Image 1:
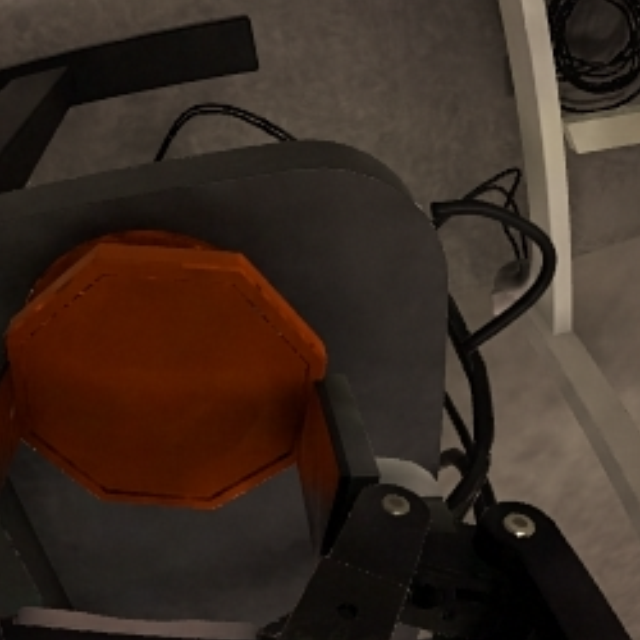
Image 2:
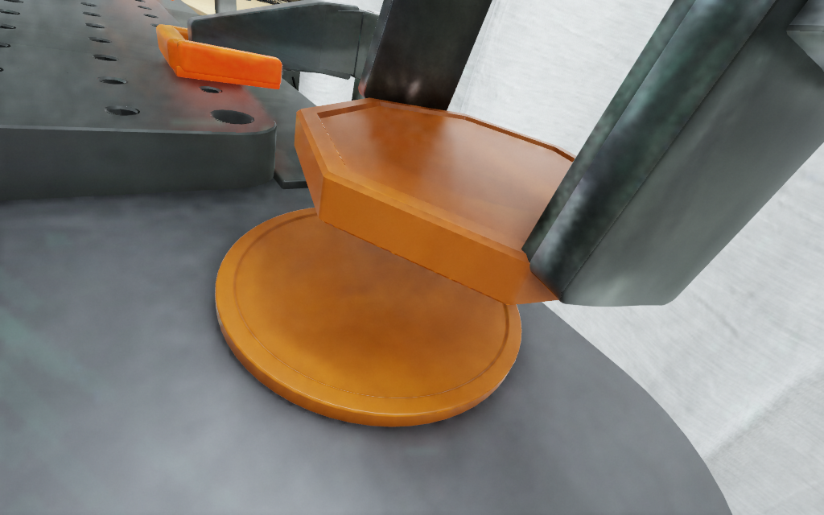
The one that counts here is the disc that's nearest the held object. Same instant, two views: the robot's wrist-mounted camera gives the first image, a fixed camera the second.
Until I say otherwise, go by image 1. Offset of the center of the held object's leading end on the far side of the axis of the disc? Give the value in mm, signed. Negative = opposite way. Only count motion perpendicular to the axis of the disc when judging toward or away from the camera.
-12.0
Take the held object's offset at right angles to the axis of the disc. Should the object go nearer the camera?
No
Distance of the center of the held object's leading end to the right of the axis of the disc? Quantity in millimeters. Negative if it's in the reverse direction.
+4.0
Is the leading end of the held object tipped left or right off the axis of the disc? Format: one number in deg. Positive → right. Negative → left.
+1
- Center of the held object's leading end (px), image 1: [164, 380]
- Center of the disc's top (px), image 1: [148, 357]
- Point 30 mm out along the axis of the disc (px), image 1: [140, 436]
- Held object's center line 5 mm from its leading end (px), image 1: [162, 395]
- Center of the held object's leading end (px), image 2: [471, 189]
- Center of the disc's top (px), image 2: [380, 278]
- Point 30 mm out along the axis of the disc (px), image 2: [413, 150]
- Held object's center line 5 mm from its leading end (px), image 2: [480, 165]
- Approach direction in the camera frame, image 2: [-0.24, 0.80, 0.55]
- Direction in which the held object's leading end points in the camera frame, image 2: [-0.24, 0.81, 0.54]
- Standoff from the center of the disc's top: 25.2 mm
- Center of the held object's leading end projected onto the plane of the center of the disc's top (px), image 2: [434, 288]
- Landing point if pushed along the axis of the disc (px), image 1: [168, 317]
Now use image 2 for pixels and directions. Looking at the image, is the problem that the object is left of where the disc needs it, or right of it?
It's right of it.
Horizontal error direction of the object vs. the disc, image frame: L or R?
R
